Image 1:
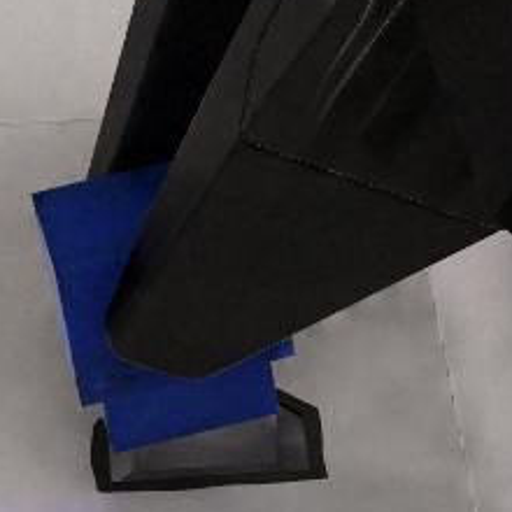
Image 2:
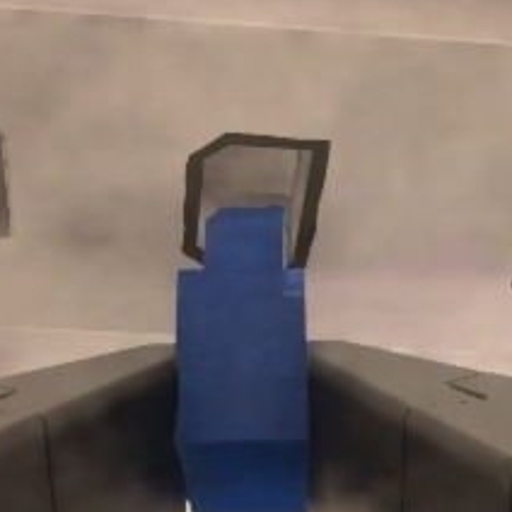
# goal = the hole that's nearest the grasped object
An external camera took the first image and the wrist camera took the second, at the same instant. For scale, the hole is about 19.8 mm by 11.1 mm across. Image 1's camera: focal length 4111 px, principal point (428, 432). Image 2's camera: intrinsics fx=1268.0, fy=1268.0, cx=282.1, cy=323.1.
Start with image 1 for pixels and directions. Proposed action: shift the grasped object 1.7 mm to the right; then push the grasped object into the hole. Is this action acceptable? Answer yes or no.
No. Tilt the grasped object's tail end 6.8° to the right, pivoting on its leading end. Twist it 7.5° clockwise, as seen from its tail end. Then make that move, and guide it straight in.
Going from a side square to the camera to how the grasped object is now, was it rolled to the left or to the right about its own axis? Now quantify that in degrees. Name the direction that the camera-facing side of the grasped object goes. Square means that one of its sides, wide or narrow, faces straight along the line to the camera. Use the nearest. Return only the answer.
4.8° right
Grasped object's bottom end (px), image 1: (188, 407)
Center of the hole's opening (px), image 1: (206, 439)
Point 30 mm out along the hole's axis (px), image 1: (201, 202)
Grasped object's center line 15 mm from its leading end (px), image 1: (167, 293)
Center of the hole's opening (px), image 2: (251, 210)
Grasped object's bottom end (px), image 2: (247, 250)
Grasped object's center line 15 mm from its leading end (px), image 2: (246, 378)
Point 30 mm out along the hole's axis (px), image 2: (249, 456)
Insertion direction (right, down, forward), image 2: [-0.01, -0.81, 0.58]
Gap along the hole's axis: 4.1 mm
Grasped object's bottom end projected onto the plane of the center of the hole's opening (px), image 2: (248, 220)
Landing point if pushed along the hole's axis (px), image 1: (189, 439)
